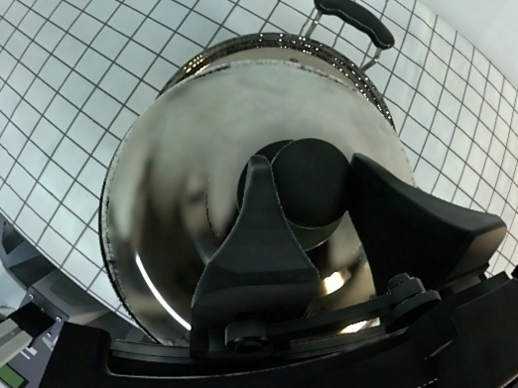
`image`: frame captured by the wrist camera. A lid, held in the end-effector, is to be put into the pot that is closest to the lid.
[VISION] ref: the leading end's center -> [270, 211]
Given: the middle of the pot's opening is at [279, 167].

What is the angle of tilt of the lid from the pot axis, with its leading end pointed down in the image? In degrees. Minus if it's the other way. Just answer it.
16
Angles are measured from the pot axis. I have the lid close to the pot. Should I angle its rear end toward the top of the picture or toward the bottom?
Bottom
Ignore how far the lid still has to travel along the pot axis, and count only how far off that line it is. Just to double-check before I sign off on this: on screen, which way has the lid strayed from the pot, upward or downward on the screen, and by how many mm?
Downward, 26.9 mm
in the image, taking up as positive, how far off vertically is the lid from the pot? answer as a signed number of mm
-26.9 mm
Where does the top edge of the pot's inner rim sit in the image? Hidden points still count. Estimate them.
[271, 34]
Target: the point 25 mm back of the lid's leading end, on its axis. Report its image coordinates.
[281, 205]
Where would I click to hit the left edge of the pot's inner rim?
[139, 168]
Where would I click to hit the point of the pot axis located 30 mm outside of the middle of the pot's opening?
[288, 167]
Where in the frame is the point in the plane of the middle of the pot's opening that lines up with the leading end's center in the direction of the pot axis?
[260, 202]
